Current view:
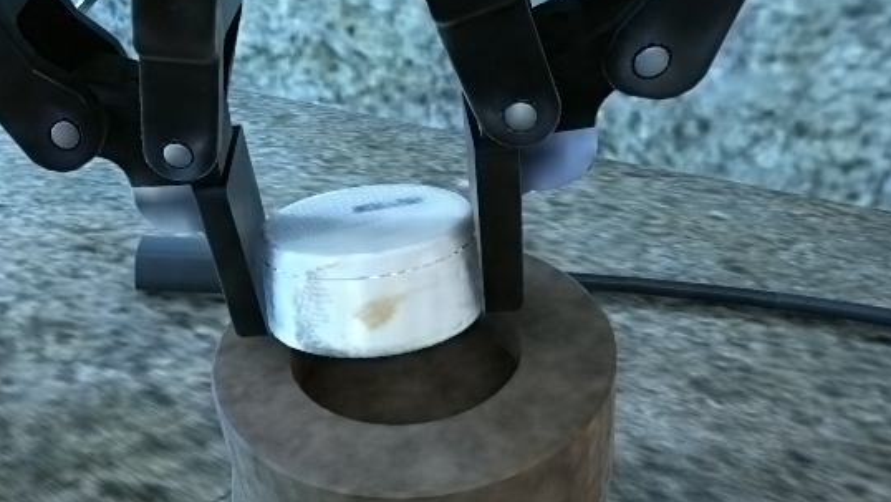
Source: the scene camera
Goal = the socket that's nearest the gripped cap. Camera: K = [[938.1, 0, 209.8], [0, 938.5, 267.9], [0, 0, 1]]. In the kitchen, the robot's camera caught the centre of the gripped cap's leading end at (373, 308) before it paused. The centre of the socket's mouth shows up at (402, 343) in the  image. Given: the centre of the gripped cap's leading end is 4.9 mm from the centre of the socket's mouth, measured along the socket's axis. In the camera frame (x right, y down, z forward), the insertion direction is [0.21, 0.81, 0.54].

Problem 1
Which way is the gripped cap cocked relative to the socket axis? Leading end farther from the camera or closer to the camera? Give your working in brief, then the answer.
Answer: If it were straight, the gripped cap would be seen about 53° from end-on
It's seen about 66° from end-on
Its tail end leans 66 - 53 = 13° farther from the camera, so its leading end points closer to the camera
=> closer
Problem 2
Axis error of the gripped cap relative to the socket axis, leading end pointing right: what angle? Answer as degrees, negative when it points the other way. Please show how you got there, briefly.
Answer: Leading end at (373, 308)
10 mm back along its center line: (367, 261)
If it were straight, that would be at (367, 266)
The difference has a component of 1.2 px right
At about 5.38 px/mm, that's 1.2 / 5.38 = 0.2 mm
Its tail end leans asin(0.2 / 10) = 1° that way, so its leading end points left
=> -1
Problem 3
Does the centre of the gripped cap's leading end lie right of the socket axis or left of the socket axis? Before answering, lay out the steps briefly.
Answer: Leading end at (373, 308), socket at (402, 343)
Gap along the axis ≈ 4.9 mm
Pushed straight in, it lands at (376, 328)
Its miss has a component of 23.8 px left
Scale that way ≈ 5.26 px/mm
Offset = 23.8 / 5.26 = 4.5 mm
=> left
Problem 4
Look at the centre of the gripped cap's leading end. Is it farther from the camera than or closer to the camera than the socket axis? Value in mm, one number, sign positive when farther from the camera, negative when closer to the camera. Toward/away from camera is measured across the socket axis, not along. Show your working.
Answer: Leading end at (373, 308), socket at (402, 343)
Gap along the axis ≈ 4.9 mm
Pushed straight in, it lands at (376, 328)
Its miss has a component of 18.3 px farther from the camera
Scale that way ≈ 3.27 px/mm
Offset = 18.3 / 3.27 = 5.6 mm
=> 5.6
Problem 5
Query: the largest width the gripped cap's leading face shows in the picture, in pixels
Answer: 215 px
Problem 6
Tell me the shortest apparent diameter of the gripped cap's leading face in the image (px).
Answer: 89 px
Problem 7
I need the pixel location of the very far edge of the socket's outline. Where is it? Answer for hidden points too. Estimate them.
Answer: (392, 277)
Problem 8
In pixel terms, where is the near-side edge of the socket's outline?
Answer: (415, 424)
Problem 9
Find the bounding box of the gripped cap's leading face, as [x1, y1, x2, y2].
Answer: [268, 267, 483, 358]
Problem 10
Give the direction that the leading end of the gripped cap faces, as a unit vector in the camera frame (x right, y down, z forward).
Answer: [0.17, 0.92, 0.35]
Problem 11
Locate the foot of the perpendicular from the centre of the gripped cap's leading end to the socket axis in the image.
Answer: (400, 323)
